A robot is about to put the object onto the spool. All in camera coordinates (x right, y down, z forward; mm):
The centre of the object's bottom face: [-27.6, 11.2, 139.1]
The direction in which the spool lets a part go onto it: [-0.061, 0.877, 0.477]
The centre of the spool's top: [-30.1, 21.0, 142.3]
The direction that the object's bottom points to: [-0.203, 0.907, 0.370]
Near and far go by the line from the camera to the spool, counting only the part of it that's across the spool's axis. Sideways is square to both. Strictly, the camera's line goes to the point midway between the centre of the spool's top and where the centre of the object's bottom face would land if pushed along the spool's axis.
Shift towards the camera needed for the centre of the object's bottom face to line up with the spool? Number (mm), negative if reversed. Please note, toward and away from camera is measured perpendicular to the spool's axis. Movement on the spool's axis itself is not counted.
1.4
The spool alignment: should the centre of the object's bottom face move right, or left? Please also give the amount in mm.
2.2 mm left
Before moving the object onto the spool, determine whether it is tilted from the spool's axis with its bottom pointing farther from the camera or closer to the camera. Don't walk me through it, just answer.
Closer
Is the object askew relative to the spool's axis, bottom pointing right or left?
Left
